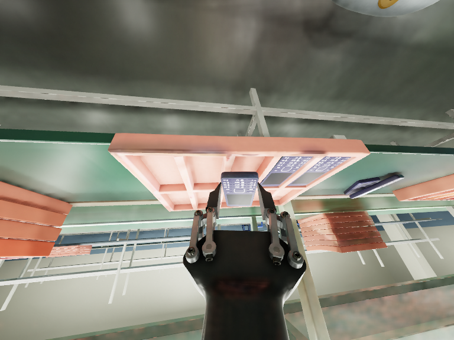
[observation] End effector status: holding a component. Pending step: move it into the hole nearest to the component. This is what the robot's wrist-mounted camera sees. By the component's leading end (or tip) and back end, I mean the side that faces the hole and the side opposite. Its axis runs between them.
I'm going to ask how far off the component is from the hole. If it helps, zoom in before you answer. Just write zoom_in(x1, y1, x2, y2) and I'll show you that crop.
zoom_in(190, 130, 290, 230)
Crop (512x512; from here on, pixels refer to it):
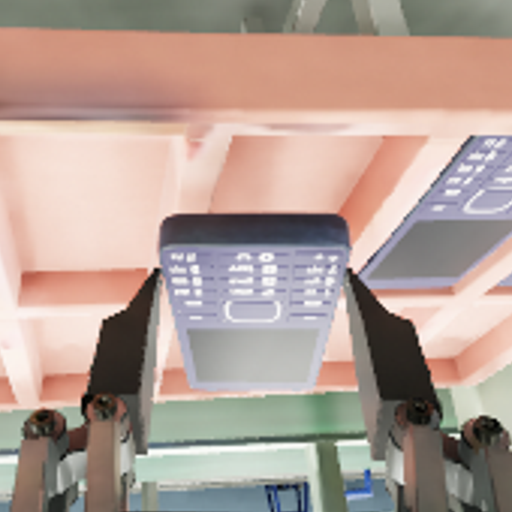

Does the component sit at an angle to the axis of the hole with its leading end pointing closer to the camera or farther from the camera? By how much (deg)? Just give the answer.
farther, 4°

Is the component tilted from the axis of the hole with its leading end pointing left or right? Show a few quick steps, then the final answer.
Leading end at [251, 301]
10 mm back along its center line: [252, 326]
If it were straight, that would be at [255, 327]
The difference has a component of 2.6 px left
At about 2.78 px/mm, that's 2.6 / 2.78 = 0.9 mm
Its back end leans asin(0.9 / 10) = 5° that way, so its leading end points right
So: right

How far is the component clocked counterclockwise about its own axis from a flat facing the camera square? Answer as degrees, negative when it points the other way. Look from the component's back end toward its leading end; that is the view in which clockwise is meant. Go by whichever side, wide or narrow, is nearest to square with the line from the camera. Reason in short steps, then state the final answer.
Across its leading end, its midline runs from [182, 301] to [321, 301]
Square to the camera, that would run from [183, 301] to [321, 301]
So it's rolled about 1° clockwise
So: -1

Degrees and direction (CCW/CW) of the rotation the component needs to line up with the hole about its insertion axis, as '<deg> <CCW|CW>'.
11 CW

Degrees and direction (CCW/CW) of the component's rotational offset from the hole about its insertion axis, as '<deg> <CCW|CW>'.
11 CCW
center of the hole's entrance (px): [279, 238]
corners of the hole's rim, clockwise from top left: [229, 132], [435, 135], [309, 301], [178, 304]
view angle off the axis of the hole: 65°
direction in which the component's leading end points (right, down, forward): [0.03, -0.85, 0.53]
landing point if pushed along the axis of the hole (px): [244, 240]
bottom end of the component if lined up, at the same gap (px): [288, 299]
